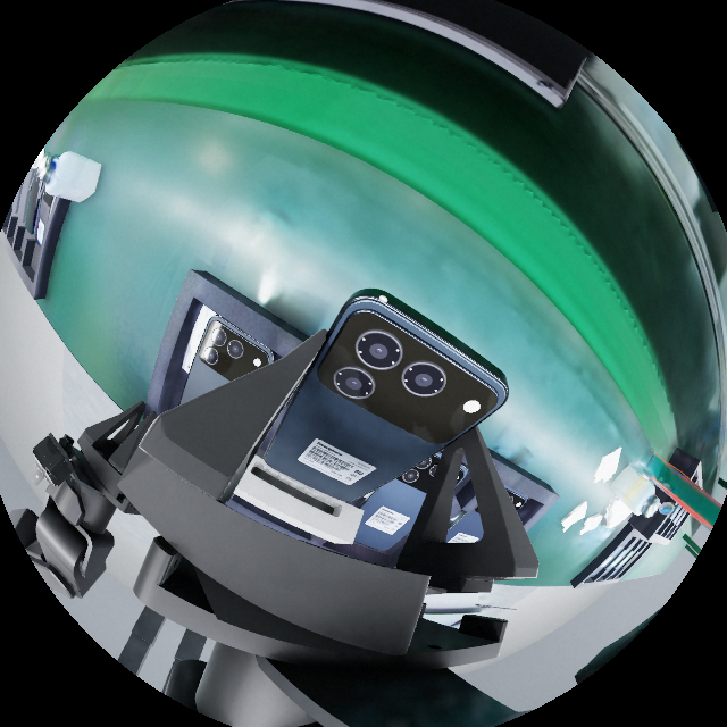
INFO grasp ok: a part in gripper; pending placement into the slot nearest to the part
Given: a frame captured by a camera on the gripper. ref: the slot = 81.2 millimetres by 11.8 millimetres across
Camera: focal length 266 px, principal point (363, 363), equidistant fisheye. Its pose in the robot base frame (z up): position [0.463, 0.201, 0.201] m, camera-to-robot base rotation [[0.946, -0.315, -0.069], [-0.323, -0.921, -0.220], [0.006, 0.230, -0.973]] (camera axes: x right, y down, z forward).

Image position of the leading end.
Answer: (307, 481)
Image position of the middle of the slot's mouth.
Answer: (297, 491)
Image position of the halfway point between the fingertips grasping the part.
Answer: (400, 385)
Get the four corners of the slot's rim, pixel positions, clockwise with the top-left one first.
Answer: (256, 460), (343, 506), (338, 518), (249, 472)
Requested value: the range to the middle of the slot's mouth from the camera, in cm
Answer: 22.4 cm
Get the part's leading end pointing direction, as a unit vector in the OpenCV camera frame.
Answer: [-0.46, 0.63, 0.62]
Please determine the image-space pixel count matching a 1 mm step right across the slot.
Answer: 1.2
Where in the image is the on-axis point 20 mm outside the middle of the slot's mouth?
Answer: (303, 487)
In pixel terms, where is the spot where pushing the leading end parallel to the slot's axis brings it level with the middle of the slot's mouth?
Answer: (304, 483)
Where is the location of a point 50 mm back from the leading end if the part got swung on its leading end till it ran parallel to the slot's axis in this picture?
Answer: (329, 467)
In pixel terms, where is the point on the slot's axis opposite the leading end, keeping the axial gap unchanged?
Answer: (300, 489)
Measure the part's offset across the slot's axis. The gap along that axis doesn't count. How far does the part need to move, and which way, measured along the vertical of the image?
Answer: 7.5 mm toward the bottom
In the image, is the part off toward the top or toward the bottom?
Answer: Top
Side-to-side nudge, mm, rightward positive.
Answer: -5.5 mm
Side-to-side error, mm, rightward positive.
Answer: 5.5 mm
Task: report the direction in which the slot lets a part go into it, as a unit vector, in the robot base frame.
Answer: [-0.65, -0.51, -0.56]
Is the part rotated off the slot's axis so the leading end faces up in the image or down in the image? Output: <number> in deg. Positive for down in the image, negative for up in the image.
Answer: 7
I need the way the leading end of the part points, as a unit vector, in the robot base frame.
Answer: [-0.68, -0.57, -0.46]
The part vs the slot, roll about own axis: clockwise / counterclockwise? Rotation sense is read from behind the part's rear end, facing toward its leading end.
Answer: Counterclockwise
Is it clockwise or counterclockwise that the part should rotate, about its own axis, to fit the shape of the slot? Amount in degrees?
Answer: Clockwise, 2°
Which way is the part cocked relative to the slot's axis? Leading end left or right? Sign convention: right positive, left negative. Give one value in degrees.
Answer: -1
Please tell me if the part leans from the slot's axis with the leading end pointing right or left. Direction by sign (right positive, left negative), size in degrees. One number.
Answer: -1
